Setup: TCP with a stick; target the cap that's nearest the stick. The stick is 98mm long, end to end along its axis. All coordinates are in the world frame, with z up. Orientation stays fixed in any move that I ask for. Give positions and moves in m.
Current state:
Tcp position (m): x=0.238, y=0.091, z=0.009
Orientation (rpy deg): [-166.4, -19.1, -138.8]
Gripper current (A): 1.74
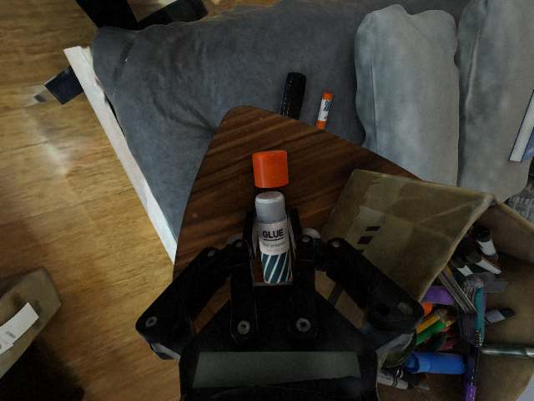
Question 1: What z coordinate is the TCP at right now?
0.009 m
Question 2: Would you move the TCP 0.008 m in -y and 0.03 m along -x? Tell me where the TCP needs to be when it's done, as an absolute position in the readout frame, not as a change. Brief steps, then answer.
Now at x=0.238, y=0.091, z=0.009
Move by x=-0.030, y=-0.008, z=0.000
x: 0.238 - 0.030 = 0.208
y: 0.091 - 0.008 = 0.083
z: 0.009 + 0.000 = 0.009
=> x=0.208, y=0.083, z=0.009
